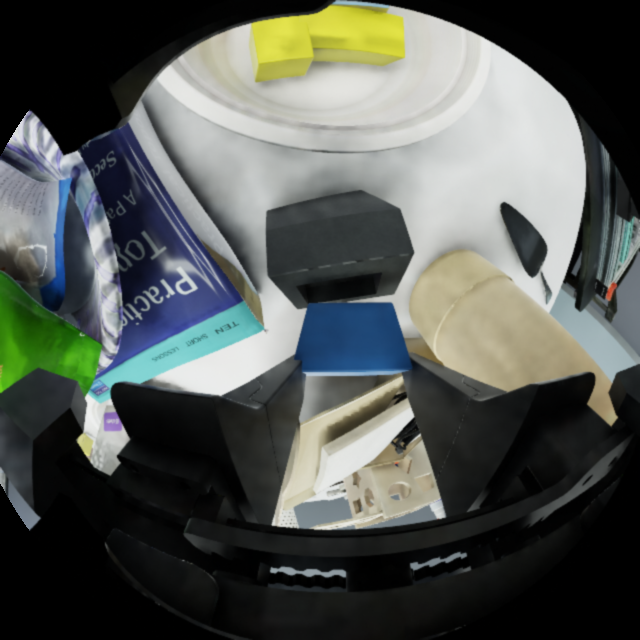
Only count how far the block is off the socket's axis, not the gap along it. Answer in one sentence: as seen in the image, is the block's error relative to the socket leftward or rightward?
Its error is rightward.

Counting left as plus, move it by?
2.1 mm

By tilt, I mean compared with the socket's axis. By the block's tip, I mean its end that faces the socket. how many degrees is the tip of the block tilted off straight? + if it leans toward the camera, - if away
-4°

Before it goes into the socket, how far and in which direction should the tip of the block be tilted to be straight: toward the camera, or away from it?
4° toward the camera

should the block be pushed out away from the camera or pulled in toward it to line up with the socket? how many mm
pushed out away from the camera, 11.2 mm

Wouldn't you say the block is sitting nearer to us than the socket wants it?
Yes

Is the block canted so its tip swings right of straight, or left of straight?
Right
